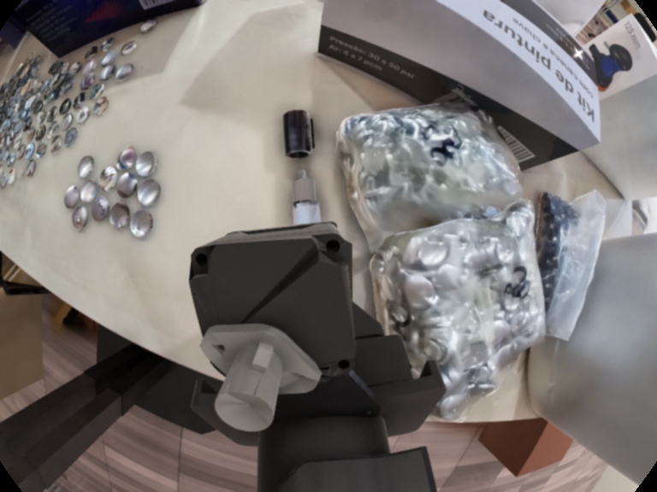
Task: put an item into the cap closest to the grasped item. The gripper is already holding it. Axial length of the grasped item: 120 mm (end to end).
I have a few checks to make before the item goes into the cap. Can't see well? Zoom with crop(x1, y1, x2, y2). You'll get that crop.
crop(250, 130, 350, 230)
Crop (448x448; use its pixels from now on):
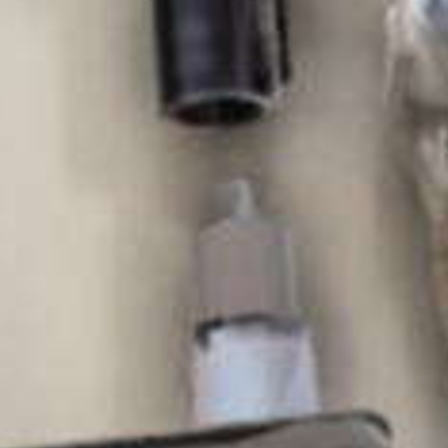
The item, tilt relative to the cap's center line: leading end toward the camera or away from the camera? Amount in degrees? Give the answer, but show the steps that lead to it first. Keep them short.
If it were straight, the item would be seen about 73° from end-on
It's seen about 73° from end-on
Its back end leans 73 - 73 = 0°
So: 0°
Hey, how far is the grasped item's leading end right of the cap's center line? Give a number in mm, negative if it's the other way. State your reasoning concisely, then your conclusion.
Leading end at (234, 178), cap at (219, 112)
Gap along the axis ≈ 10.6 mm
Pushed straight in, it lands at (230, 115)
Its miss has a component of 11.0 px right
Scale that way ≈ 6.36 px/mm
Offset = 11.0 / 6.36 = 1.7 mm
So: 1.7
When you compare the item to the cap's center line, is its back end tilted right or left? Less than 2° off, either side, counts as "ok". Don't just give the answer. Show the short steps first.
Leading end at (234, 178)
30 mm back along its center line: (250, 366)
If it were straight, that would be at (246, 366)
The difference has a component of 3.8 px right
At about 6.55 px/mm, that's 3.8 / 6.55 = 0.6 mm
Its back end leans asin(0.6 / 30) = 1° that way, so its leading end points left
So: ok
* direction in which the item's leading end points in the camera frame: [-0.10, -1.00, 0.01]
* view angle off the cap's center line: 70°
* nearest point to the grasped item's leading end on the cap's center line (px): (222, 175)
